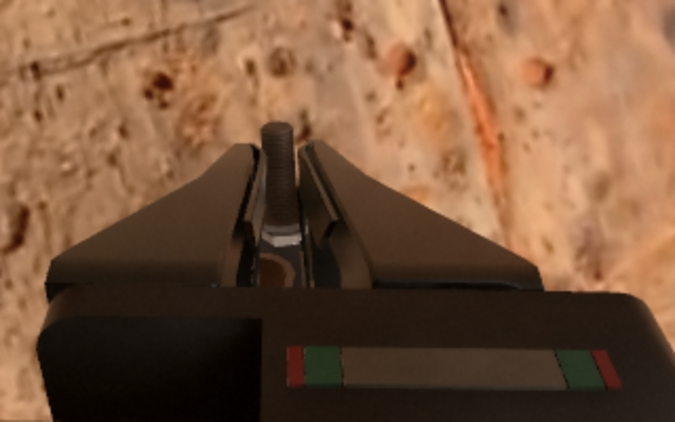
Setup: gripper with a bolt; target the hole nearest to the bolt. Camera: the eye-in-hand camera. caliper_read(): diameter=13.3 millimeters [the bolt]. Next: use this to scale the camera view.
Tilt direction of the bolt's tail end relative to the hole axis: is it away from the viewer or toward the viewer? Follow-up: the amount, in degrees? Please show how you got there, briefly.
Leading end at [284, 237]
20 mm back along its center line: [278, 154]
If it were straight, that would be at [272, 159]
The difference has a component of 5.2 px away from the viewer
At about 2.29 px/mm, that's 5.2 / 2.29 = 2.3 mm
Its tail end leans asin(2.3 / 20) = 7° that way, so its leading end points toward the viewer
Final answer: away, 7°
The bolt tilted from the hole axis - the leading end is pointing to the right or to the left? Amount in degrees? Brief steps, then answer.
Leading end at [284, 237]
20 mm back along its center line: [278, 154]
If it were straight, that would be at [272, 159]
The difference has a component of 7.2 px to the right
At about 4.74 px/mm, that's 7.2 / 4.74 = 1.5 mm
Its tail end leans asin(1.5 / 20) = 4° that way, so its leading end points to the left
Final answer: left, 4°
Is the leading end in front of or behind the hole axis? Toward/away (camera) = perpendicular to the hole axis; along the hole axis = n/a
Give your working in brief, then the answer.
Leading end at [284, 237], hole at [250, 279]
Gap along the axis ≈ 8.0 mm
Pushed straight in, it lands at [288, 265]
Its miss has a component of 7.0 px away from the viewer
Scale that way ≈ 2.66 px/mm
Offset = 7.0 / 2.66 = 2.6 mm
Final answer: behind
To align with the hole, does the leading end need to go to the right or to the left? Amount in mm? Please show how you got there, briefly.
Leading end at [284, 237], hole at [250, 279]
Gap along the axis ≈ 8.0 mm
Pushed straight in, it lands at [288, 265]
Its miss has a component of 39.8 px to the right
Scale that way ≈ 4.39 px/mm
Offset = 39.8 / 4.39 = 9.1 mm
Final answer: left, 9.1 mm
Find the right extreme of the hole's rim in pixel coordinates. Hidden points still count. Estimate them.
[286, 273]
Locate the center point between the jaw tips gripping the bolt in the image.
[282, 175]
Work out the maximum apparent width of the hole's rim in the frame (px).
73 px
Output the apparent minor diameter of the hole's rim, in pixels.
44 px
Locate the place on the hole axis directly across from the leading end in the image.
[245, 251]
